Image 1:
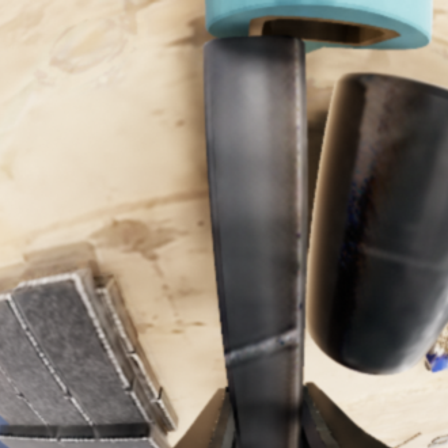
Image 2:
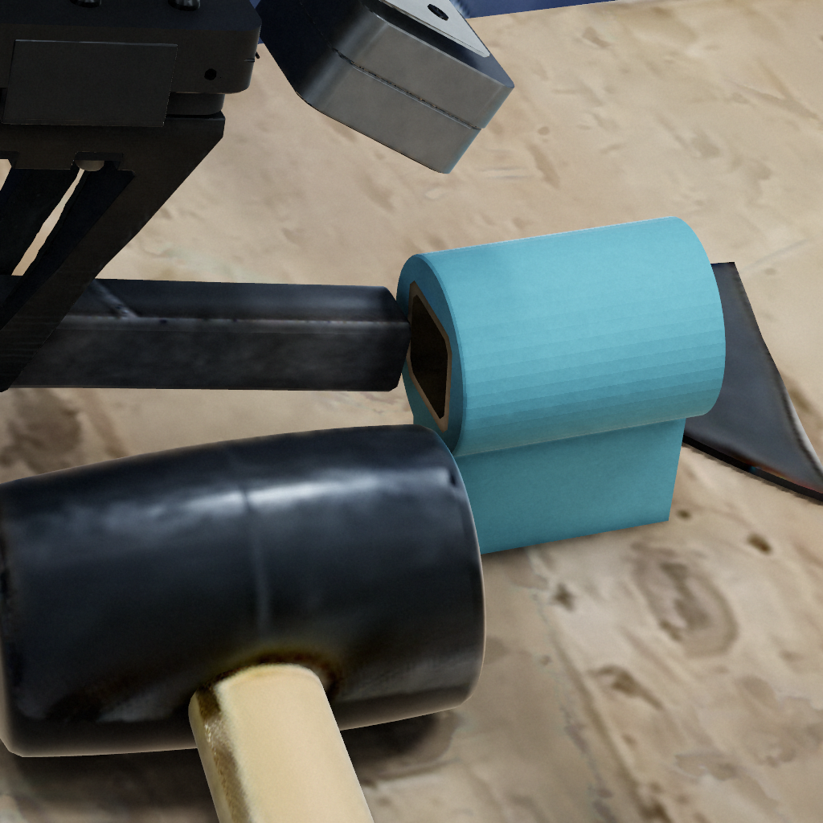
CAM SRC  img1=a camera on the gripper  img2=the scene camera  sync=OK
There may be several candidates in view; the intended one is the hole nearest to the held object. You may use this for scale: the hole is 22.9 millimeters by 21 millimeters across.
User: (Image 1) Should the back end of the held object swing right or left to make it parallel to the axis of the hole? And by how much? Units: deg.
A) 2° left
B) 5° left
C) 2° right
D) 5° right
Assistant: A
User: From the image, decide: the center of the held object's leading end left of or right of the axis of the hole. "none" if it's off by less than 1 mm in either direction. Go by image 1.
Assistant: left
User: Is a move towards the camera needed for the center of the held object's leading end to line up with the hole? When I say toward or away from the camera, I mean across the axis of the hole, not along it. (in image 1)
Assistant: yes
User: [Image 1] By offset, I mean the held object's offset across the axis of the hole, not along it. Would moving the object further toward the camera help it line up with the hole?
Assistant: Yes
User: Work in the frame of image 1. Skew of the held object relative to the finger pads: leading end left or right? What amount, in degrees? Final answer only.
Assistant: 0°
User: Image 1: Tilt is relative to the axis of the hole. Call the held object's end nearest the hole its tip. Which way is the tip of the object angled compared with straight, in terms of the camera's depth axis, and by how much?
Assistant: Away from the camera, 11°
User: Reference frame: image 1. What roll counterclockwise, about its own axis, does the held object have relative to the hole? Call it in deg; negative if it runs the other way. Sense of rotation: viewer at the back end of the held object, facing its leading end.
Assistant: 1
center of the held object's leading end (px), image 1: (253, 48)
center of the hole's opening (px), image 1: (318, 32)
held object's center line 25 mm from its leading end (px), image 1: (257, 155)
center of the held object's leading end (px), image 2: (392, 338)
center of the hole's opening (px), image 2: (428, 356)
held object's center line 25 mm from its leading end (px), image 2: (286, 337)
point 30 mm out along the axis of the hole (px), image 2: (296, 378)
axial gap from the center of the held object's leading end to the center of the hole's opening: 4 mm
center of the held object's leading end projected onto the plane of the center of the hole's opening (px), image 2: (408, 336)
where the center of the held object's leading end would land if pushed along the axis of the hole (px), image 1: (253, 32)
